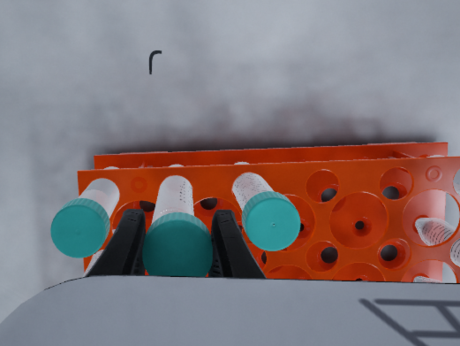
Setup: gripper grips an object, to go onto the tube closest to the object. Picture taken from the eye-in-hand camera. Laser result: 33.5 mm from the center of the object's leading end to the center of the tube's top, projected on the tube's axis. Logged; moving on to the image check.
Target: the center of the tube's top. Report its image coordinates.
(172, 228)
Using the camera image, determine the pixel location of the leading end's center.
(178, 245)
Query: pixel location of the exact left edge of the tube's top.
(150, 227)
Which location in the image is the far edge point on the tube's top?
(171, 250)
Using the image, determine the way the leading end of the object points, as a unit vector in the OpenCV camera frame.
[0.00, -0.10, 1.00]
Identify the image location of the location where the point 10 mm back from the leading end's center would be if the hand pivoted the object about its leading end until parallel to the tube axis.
(177, 256)
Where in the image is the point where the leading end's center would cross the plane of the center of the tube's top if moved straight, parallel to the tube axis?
(179, 216)
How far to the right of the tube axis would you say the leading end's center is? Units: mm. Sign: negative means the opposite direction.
2
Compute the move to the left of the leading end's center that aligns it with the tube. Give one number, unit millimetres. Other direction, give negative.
2
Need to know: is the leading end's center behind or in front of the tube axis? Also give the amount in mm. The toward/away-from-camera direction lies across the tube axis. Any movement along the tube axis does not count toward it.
In front, 5 mm
